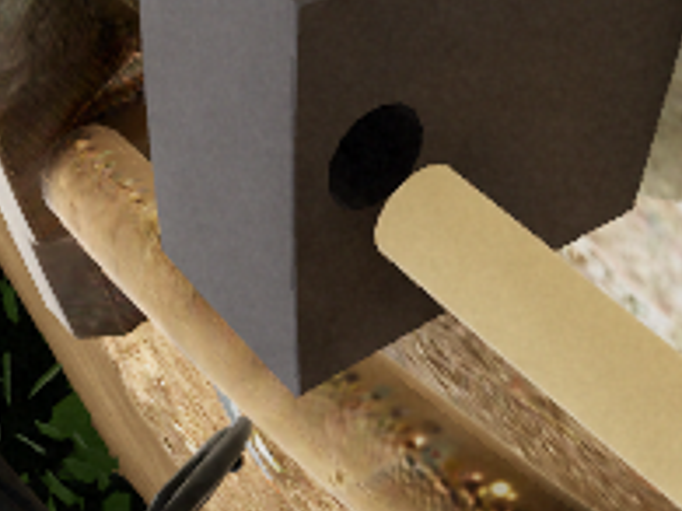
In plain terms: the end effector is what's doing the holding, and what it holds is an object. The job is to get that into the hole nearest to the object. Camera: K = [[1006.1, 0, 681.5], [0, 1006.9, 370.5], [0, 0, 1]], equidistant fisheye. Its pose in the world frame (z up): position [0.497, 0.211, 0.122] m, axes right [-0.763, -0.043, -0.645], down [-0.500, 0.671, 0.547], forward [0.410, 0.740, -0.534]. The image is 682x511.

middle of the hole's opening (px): (376, 157)
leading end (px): (405, 201)
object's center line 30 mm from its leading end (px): (582, 342)
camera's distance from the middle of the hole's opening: 12.9 cm
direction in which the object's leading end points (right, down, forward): [-0.78, -0.62, 0.07]
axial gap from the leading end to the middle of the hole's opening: 3.1 mm
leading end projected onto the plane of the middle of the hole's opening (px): (391, 189)
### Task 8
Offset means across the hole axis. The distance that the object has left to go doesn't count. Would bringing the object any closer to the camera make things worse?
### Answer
No
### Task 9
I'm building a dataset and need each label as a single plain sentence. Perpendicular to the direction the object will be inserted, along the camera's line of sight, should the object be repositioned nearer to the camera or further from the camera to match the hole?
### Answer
It should be repositioned nearer to the camera.
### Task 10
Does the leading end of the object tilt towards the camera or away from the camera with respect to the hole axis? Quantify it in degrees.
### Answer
towards, 13 deg
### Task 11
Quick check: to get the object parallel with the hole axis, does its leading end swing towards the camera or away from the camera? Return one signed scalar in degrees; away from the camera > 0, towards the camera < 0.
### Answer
13
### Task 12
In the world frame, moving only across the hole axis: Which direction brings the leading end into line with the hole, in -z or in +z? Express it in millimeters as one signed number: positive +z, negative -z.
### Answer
1.9
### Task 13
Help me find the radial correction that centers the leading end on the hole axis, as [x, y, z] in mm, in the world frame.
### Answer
[-1.0, -6.7, 1.9]
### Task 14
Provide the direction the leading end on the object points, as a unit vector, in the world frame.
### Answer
[0.94, -0.33, 0.13]
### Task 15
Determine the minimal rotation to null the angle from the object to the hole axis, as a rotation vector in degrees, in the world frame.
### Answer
[1, 7, 11]
